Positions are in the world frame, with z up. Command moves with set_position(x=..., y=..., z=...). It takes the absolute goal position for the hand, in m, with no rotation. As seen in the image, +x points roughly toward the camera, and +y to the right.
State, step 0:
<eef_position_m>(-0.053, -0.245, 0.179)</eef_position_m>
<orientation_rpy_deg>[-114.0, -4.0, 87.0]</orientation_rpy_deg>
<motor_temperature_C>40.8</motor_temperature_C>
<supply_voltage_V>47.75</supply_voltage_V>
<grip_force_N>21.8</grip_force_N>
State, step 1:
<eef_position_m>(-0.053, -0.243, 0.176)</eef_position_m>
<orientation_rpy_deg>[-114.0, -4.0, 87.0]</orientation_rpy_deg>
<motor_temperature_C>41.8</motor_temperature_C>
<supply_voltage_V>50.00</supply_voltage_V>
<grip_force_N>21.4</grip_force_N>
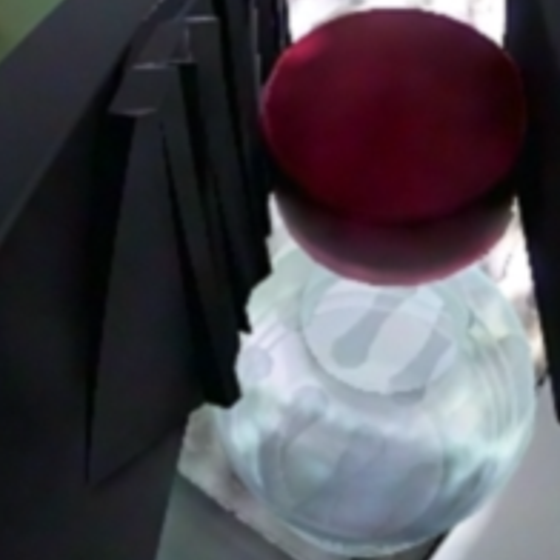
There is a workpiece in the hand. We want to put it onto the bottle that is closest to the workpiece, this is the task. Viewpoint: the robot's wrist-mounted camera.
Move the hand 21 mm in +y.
set_position(x=-0.053, y=-0.222, z=0.176)
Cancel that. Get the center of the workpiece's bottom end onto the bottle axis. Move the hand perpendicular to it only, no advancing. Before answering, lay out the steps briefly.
Now at (-0.053, -0.243, 0.176)
Move by (0.006, 0.000, 0.000)
x: -0.053 + 0.006 = -0.047
y: -0.243 + 0.000 = -0.243
z: 0.176 + 0.000 = 0.176
So: set_position(x=-0.047, y=-0.243, z=0.176)
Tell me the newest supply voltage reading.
50.00 V
